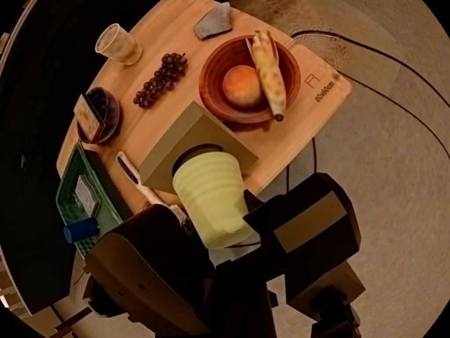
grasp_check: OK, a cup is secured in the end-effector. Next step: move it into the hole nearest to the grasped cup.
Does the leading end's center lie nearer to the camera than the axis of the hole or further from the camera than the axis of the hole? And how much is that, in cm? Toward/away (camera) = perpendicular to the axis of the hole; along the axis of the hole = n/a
nearer, 2.06 cm
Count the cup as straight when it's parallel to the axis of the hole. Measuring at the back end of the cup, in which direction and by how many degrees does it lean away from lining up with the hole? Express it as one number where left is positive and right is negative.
+5°
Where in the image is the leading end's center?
(206,177)
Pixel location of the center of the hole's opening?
(201,167)
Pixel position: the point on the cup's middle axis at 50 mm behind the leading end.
(221,214)
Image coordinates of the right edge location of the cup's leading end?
(238,163)
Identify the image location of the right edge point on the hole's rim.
(227,154)
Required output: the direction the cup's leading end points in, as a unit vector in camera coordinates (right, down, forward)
[-0.35, -0.73, 0.58]
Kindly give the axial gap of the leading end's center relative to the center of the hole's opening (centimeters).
3.38 cm
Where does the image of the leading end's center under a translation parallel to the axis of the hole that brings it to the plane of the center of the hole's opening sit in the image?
(197,157)
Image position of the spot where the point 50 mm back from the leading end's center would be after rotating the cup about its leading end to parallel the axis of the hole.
(225,212)
